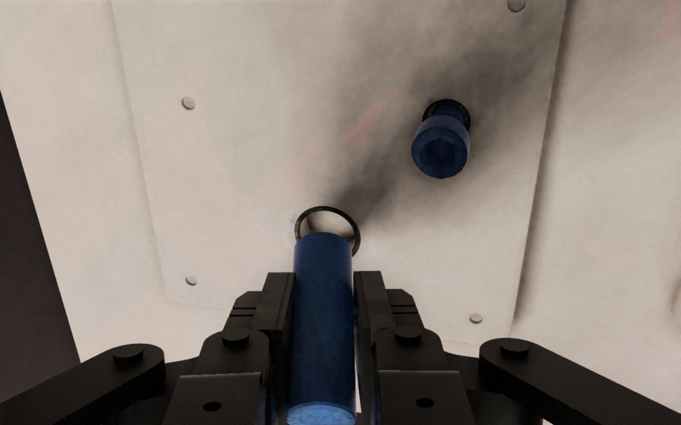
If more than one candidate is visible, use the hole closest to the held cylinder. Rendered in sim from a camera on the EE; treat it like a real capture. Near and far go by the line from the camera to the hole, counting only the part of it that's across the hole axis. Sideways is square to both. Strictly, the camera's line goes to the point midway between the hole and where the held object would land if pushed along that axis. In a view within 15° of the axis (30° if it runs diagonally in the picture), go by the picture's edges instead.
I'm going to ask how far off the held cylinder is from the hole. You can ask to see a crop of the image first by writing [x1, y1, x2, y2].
[170, 100, 490, 420]
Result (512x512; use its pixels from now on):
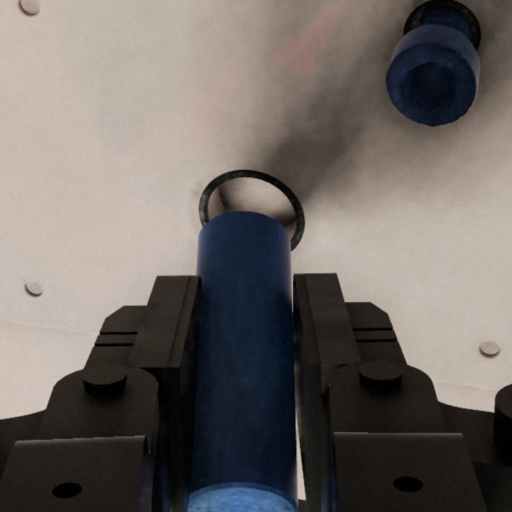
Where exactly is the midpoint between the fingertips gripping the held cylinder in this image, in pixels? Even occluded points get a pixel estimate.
(247, 349)
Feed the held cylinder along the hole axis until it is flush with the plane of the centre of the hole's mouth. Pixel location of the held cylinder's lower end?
(257, 210)
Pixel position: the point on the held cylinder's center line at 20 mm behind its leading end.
(243, 336)
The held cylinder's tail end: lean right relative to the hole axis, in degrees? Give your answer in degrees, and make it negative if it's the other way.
17
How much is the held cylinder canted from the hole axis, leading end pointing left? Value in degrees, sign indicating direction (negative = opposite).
17
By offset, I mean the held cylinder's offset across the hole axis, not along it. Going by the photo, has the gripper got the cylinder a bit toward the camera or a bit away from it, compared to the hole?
A bit toward the camera, 1.9 mm.
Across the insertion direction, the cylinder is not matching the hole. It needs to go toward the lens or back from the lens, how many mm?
Back from the lens, 1.9 mm.
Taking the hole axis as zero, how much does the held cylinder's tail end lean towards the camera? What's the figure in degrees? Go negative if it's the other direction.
-11
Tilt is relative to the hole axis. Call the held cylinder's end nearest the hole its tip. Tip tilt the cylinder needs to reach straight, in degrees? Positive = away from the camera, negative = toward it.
+11°
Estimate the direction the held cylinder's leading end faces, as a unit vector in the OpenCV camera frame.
[-0.01, -0.72, 0.69]
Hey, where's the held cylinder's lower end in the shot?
(244, 239)
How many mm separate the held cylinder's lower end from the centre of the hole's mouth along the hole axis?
9.8 mm
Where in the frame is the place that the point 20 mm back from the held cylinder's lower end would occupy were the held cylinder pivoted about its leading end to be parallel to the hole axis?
(213, 309)
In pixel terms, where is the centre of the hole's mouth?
(251, 217)
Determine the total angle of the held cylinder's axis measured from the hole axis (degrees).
20
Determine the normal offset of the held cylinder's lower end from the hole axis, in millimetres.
2.0
